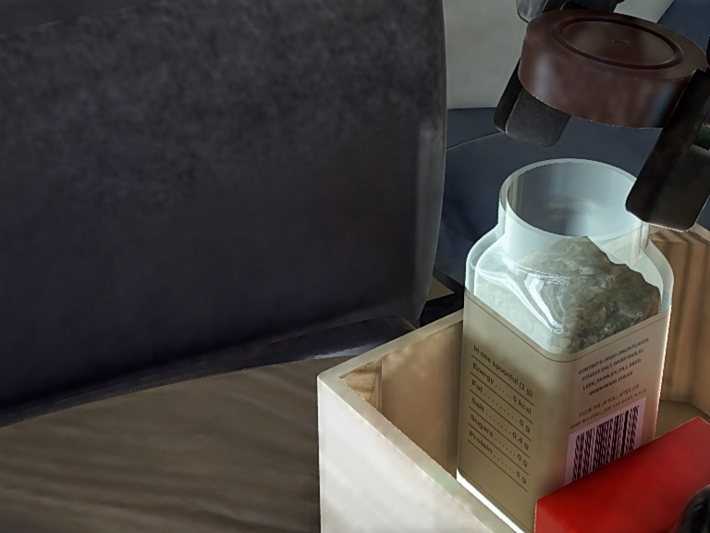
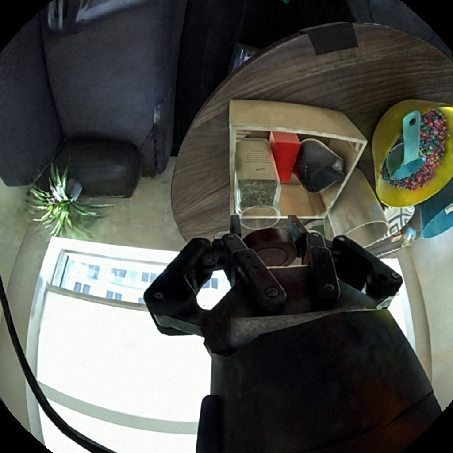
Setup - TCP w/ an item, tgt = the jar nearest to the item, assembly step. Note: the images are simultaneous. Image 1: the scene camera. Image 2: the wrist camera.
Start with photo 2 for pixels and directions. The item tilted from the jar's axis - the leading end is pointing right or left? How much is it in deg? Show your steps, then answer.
Leading end at [266, 246]
10 mm back along its center line: [268, 256]
If it were straight, that would be at [268, 257]
The difference has a component of 0.4 px right
At about 1.29 px/mm, that's 0.4 / 1.29 = 0.3 mm
Its back end leans asin(0.3 / 10) = 2° that way, so its leading end points left
Final answer: left, 2°
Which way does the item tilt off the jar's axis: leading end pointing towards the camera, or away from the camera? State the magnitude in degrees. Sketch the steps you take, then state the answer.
Leading end at [266, 246]
10 mm back along its center line: [268, 256]
If it were straight, that would be at [268, 257]
The difference has a component of 0.9 px towards the camera
At about 0.5 px/mm, that's 0.9 / 0.5 = 1.8 mm
Its back end leans asin(1.8 / 10) = 10° that way, so its leading end points away from the camera
Final answer: away, 10°
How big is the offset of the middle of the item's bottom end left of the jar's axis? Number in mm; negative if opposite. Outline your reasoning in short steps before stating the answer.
Leading end at [266, 246], jar at [259, 218]
Gap along the axis ≈ 30.8 mm
Pushed straight on, it lands at [263, 215]
Its miss has a component of 3.8 px right
Scale that way ≈ 1.12 px/mm
Offset = 3.8 / 1.12 = 3.4 mm
Final answer: -3.4
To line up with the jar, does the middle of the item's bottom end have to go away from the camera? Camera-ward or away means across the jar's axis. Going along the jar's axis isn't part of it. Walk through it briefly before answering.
Photo 2: leading end at [266, 246], jar at [259, 218]
Photo 1: leading end at [607, 89], jar at [575, 198]
Let g be the gap along the axis, d the offset away from photo 2's camera, and s the offset to the right in photo 2
s ≈ 3.4 mm
In photo 2 it looks 22.8 mm out along the axis: 0.82 g + 0.57 d - 0.01 s = 22.8
In photo 1 it looks 26.9 mm out along the axis: 0.84 g - 0.45 d - 0.3 s = 26.9
Solving: g = 30.9 mm, d = -4.4 mm
Final answer: yes
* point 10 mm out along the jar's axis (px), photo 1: [578, 164]
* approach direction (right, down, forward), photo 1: [0.00, 0.82, 0.58]
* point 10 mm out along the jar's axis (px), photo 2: [260, 227]
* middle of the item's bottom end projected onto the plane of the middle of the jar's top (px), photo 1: [597, 196]
